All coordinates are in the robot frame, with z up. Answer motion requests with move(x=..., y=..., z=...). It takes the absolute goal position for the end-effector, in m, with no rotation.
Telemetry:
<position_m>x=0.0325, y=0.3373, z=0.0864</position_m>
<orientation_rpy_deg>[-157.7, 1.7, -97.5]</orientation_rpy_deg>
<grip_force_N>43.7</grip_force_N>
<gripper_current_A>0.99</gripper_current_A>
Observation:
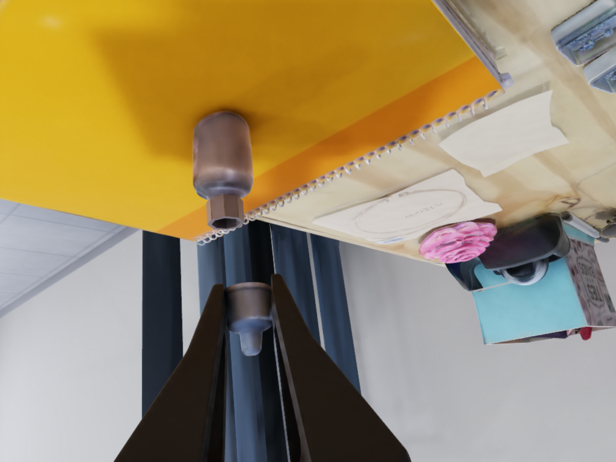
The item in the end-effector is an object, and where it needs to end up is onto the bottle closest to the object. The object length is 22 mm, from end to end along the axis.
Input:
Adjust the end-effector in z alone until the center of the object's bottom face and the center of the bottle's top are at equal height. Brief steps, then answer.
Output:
Now at x=0.0325, y=0.3373, z=0.0864
Move by x=0.0000, y=0.0000, z=-0.0230
x: 0.0325 + 0.0000 = 0.0325
y: 0.3373 + 0.0000 = 0.3373
z: 0.0864 - 0.0230 = 0.0634
So: move(x=0.0325, y=0.3373, z=0.0634)
